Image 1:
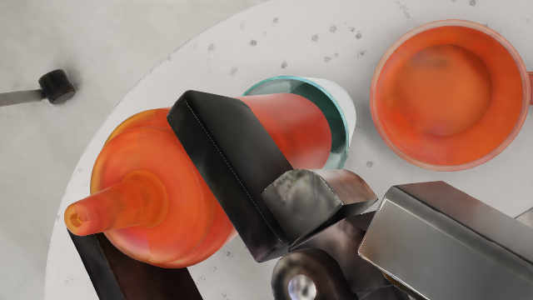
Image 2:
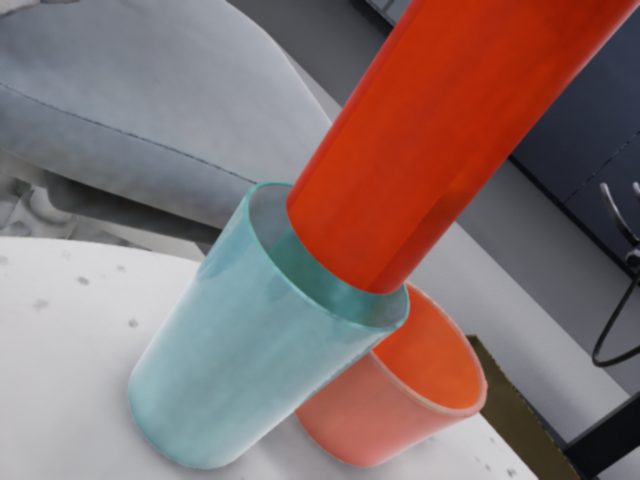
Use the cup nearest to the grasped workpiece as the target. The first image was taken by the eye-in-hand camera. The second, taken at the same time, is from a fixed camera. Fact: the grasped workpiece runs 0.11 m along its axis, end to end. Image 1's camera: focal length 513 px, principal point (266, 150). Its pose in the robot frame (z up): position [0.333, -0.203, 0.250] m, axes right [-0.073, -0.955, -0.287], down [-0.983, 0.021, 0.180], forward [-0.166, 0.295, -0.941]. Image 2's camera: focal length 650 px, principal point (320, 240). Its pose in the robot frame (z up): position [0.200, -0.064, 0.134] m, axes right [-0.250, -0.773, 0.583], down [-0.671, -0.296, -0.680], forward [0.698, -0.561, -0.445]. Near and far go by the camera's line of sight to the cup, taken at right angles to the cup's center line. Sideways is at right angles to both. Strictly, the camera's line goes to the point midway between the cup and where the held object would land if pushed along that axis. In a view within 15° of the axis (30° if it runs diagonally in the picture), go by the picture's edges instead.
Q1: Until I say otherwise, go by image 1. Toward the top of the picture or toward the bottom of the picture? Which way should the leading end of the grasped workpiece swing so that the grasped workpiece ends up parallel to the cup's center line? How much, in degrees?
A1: Down, 0.8°
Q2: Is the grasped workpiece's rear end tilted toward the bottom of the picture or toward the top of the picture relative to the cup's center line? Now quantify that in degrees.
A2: Down, 0.8°
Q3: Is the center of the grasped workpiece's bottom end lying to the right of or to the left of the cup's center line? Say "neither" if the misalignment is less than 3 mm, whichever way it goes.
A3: neither
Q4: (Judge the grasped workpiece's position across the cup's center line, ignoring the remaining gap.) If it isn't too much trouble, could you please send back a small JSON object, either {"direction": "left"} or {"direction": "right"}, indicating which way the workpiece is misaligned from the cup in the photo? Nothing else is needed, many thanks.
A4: {"direction": "right"}
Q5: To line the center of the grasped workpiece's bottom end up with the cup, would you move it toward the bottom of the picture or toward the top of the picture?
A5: Down
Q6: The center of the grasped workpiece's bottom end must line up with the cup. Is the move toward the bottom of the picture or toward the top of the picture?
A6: Down
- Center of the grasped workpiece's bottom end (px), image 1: (286, 139)
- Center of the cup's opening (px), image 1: (284, 140)
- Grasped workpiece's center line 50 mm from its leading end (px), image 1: (240, 170)
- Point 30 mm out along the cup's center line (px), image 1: (261, 155)
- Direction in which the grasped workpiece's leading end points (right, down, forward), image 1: [0.29, -0.19, 0.94]
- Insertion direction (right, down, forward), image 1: [0.29, -0.18, 0.94]
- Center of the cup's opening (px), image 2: (331, 251)
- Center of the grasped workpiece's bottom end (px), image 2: (342, 240)
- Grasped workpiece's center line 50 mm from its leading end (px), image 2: (493, 72)
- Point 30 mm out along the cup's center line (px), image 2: (414, 156)
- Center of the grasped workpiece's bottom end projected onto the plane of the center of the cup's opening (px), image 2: (334, 249)
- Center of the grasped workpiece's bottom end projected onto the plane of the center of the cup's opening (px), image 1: (288, 137)
